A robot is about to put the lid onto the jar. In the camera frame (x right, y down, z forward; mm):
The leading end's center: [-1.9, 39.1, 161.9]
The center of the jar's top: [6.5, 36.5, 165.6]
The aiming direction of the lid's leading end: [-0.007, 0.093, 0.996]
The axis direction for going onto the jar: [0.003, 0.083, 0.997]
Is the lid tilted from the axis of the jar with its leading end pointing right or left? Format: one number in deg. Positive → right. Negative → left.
-1

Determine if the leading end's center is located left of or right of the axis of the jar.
Left

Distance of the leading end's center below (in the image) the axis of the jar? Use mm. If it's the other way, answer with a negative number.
3

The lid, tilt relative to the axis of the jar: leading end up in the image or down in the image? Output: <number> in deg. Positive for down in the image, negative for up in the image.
1
